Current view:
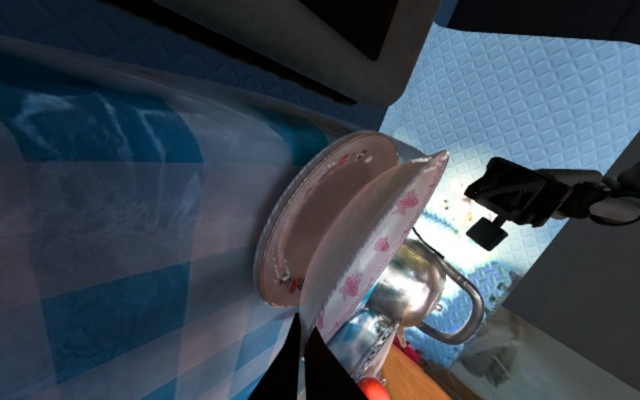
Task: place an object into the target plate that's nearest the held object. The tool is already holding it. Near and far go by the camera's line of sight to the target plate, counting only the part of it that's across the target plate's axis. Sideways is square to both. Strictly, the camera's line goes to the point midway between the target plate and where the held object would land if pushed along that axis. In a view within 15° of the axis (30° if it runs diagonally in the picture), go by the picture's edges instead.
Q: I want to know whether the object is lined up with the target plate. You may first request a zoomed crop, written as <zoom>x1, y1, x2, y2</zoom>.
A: <zoom>140, 40, 460, 360</zoom>
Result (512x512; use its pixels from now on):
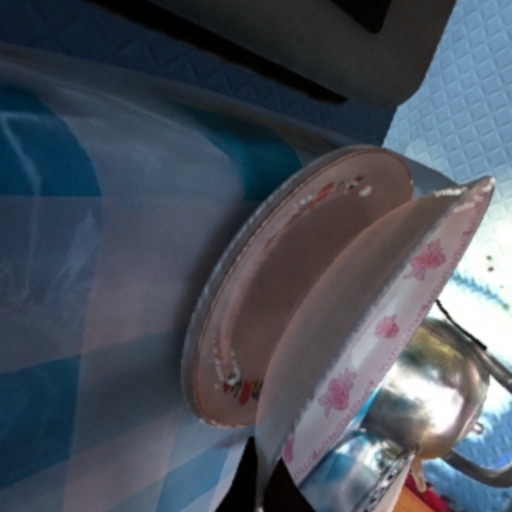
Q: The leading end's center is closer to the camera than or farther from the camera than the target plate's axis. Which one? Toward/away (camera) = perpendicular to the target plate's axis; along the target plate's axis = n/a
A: Closer
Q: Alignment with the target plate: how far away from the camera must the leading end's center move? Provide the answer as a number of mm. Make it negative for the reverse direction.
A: 9.5
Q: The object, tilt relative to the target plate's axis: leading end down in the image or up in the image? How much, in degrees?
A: 1° up
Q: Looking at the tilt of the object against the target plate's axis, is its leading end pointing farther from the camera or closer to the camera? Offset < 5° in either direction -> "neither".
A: Closer
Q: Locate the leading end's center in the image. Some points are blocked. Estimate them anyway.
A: (333, 307)
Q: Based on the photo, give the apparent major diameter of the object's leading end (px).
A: 195
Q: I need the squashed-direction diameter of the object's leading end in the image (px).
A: 56
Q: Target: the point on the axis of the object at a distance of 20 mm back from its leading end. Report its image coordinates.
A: (364, 330)
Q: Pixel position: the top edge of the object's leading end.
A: (387, 230)
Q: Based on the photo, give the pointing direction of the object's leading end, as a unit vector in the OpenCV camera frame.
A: [-0.74, -0.51, 0.44]
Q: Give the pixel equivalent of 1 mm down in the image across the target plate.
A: 1.8
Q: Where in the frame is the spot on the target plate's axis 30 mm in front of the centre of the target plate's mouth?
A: (366, 334)
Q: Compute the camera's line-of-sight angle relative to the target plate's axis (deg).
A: 66
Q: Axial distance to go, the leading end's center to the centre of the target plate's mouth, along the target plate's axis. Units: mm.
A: 10.3 mm
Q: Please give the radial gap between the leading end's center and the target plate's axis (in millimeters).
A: 9.7
